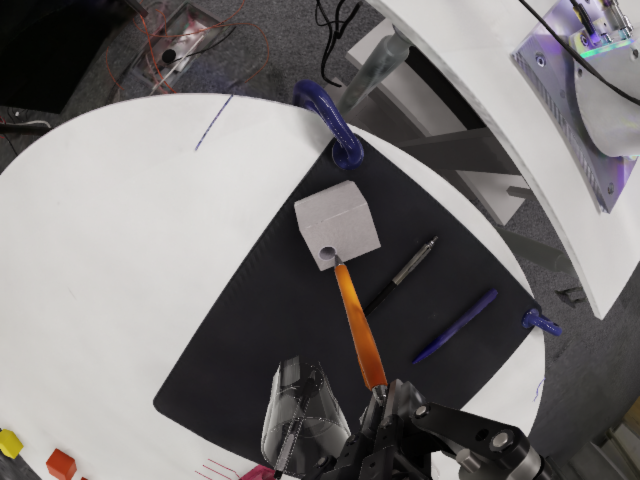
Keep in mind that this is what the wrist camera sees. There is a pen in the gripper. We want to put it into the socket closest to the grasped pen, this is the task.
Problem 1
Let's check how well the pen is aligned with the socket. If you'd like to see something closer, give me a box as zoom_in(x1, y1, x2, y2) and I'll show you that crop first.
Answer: zoom_in(290, 220, 390, 320)
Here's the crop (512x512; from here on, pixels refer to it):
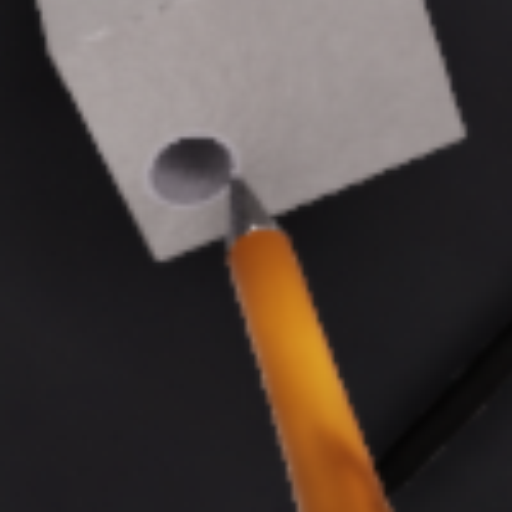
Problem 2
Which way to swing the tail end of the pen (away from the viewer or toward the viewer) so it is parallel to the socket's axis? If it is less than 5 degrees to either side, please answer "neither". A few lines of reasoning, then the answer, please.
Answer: Leading end at (235,181)
50 mm back along its center line: (308,404)
If it were straight, that would be at (314,407)
The difference has a component of 5.0 px toward the viewer
At about 4.78 px/mm, that's 5.0 / 4.78 = 1.0 mm
Its tail end leans asin(1.0 / 50) = 1° that way, so its leading end points away from the viewer
Answer: neither
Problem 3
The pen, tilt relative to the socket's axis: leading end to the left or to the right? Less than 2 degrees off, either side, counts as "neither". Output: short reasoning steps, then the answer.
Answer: Leading end at (235,181)
50 mm back along its center line: (308,404)
If it were straight, that would be at (314,407)
The difference has a component of 5.1 px to the left
At about 7.39 px/mm, that's 5.1 / 7.39 = 0.7 mm
Its tail end leans asin(0.7 / 50) = 1° that way, so its leading end points to the right
Answer: neither
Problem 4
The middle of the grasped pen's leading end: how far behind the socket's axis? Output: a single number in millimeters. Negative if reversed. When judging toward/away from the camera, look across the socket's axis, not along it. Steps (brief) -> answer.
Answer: Leading end at (235,181), socket at (191,170)
Gap along the axis ≈ 0.9 mm
Pushed straight in, it lands at (234,177)
Its miss has a component of 20.1 px away from the viewer
Scale that way ≈ 4.82 px/mm
Offset = 20.1 / 4.82 = 4.2 mm
Answer: 4.2
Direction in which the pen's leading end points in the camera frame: [-0.16, -0.57, 0.81]
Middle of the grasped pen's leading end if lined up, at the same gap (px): (192,174)
